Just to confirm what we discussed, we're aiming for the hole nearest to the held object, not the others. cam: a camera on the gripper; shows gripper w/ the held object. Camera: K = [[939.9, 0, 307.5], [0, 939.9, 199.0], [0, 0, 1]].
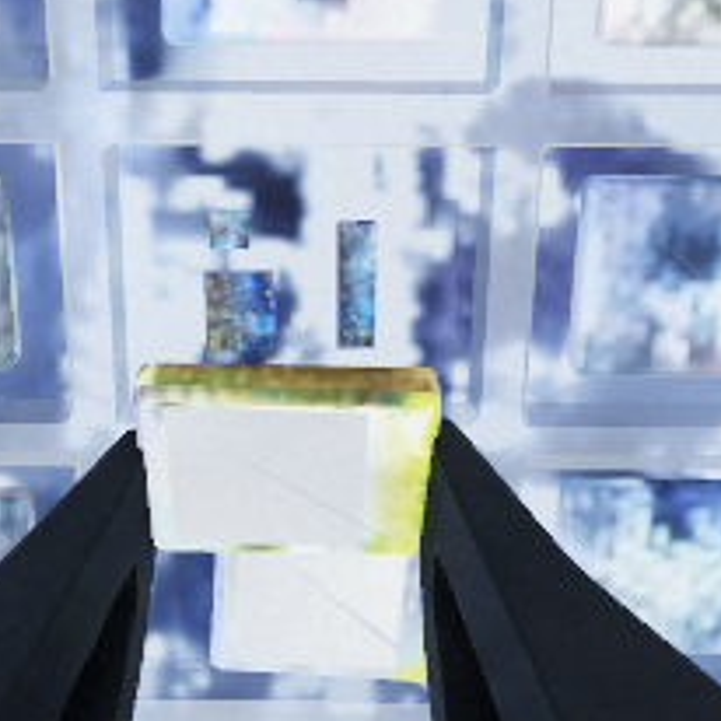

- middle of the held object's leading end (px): [287, 444]
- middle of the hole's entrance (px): [298, 290]
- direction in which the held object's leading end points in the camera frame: [0.02, -0.54, 0.84]
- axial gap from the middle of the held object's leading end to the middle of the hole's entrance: 11.3 mm
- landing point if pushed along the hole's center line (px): [289, 399]
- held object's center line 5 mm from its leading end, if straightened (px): [286, 468]
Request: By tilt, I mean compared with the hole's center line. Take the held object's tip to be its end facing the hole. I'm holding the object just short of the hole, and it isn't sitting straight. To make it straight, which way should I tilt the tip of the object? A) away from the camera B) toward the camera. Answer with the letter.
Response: A
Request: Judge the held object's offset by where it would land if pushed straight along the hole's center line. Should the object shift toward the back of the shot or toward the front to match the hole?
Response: Toward the front
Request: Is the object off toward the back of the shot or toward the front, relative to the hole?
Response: Toward the back
